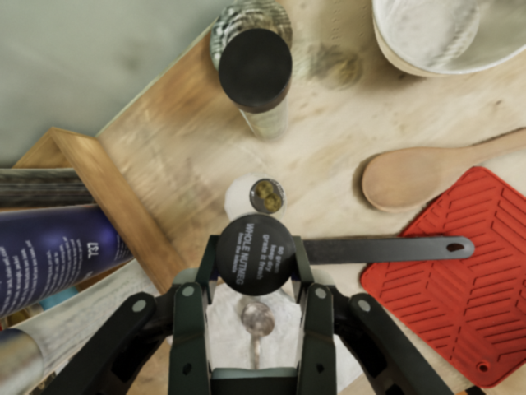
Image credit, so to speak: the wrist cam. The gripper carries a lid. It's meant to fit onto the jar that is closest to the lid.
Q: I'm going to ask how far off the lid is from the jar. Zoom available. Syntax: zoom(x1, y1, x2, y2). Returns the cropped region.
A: zoom(140, 150, 350, 360)
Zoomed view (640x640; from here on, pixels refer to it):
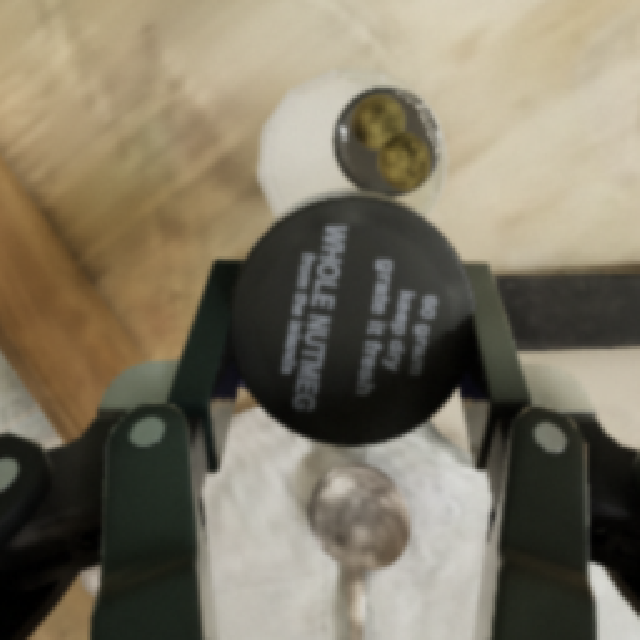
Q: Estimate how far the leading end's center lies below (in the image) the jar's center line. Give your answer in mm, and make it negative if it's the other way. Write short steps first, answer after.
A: Leading end at x=352, y=302, jar at x=347, y=164
Gap along the axis ≈ 8.6 mm
Pushed straight on, it lands at x=358, y=290
Its miss has a component of 125.7 px down in the image
Scale that way ≈ 4.2 px/mm
Offset = 125.7 / 4.2 = 29.9 mm
=> +29.9
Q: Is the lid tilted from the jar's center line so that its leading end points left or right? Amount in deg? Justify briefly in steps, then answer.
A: Leading end at x=352, y=302
10 mm back along its center line: x=353, y=317
If it were straight, that would be at x=343, y=318
The difference has a component of 9.9 px right
At about 4.8 px/mm, that's 9.9 / 4.8 = 2.1 mm
Its tail end leans asin(2.1 / 10) = 12° that way, so its leading end points left
=> left, 12 degrees
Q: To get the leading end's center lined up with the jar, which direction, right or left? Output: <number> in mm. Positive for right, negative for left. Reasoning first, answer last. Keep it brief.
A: Leading end at x=352, y=302, jar at x=347, y=164
Gap along the axis ≈ 8.6 mm
Pushed straight on, it lands at x=358, y=290
Its miss has a component of 10.3 px right
Scale that way ≈ 4.16 px/mm
Offset = 10.3 / 4.16 = 2.5 mm
=> -2.5
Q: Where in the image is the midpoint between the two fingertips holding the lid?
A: x=352, y=283
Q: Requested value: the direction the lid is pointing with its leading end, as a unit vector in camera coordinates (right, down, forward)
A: [-0.07, -0.02, 1.00]
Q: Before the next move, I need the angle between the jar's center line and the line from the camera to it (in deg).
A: 12 degrees
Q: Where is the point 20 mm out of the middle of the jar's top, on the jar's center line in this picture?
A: x=329, y=173
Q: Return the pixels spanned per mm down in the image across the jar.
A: 4.2
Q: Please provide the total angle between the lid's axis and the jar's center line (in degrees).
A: 12 degrees
